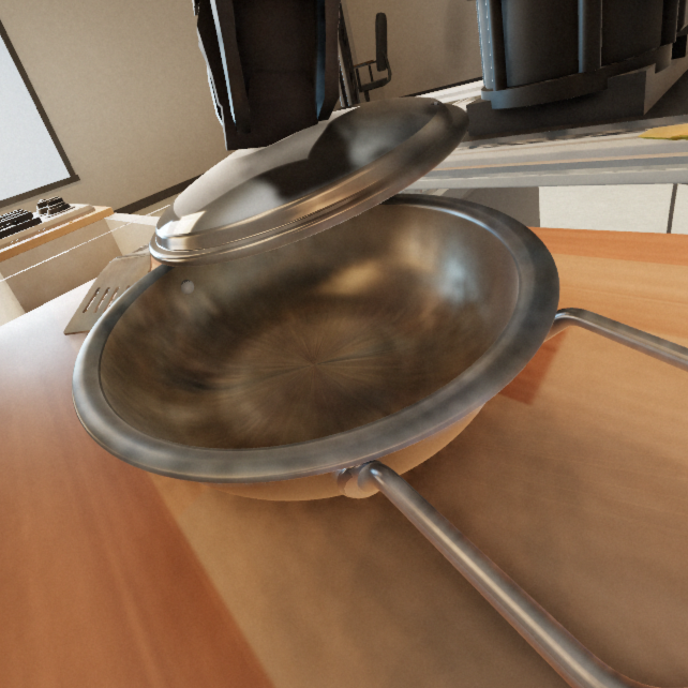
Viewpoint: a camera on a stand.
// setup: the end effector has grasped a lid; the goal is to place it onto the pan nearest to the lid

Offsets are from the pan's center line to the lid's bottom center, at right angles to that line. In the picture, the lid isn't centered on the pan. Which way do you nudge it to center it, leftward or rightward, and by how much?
Leftward, 8.6 mm

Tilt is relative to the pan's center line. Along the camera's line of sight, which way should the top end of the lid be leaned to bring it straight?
Away from the camera

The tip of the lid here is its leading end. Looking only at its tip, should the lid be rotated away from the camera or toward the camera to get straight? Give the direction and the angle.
Toward the camera, 2°

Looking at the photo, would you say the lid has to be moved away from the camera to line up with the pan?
No

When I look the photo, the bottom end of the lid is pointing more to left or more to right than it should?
right

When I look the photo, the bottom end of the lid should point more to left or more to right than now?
left

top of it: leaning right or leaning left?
left
